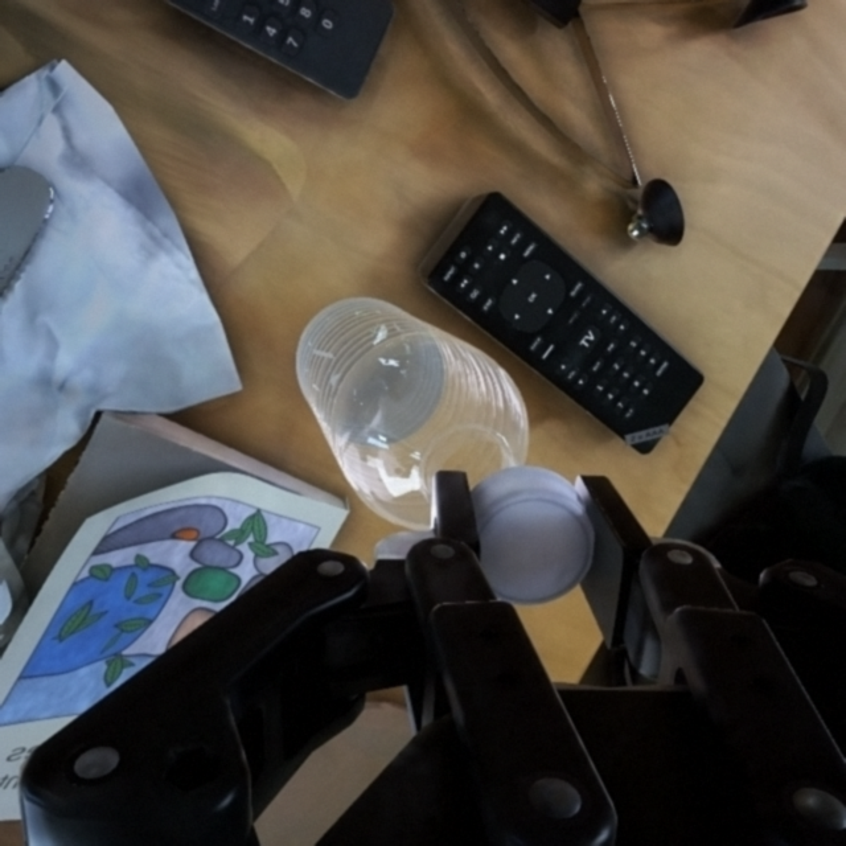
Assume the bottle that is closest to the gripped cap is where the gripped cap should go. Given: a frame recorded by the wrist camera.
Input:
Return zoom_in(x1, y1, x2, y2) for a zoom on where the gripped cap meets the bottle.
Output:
zoom_in(350, 360, 650, 660)
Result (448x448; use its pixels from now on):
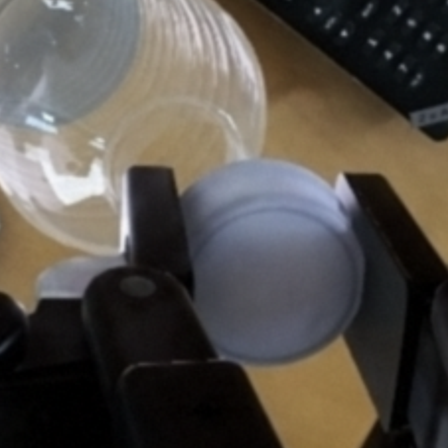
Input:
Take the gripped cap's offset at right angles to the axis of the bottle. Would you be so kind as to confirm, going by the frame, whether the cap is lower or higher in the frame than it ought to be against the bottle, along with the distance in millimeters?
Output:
Higher, 2.6 mm
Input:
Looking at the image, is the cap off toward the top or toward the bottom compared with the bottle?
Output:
It's off toward the top of the image.
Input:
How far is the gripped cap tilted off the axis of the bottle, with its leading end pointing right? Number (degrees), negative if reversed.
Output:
13
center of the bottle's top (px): x=176, y=168
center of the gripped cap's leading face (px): x=255, y=247
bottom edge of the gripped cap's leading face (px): x=251, y=331
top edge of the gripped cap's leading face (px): x=260, y=157
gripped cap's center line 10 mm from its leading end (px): x=266, y=279
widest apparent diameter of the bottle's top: 149 px
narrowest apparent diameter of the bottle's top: 133 px
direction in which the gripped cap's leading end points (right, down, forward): [-0.03, -0.32, 0.95]
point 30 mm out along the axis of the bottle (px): x=234, y=227
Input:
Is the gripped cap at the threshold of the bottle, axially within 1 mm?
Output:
no
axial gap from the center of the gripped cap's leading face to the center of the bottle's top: 44.2 mm
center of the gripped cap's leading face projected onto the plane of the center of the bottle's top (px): x=165, y=156
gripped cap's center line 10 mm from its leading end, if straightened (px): x=283, y=274
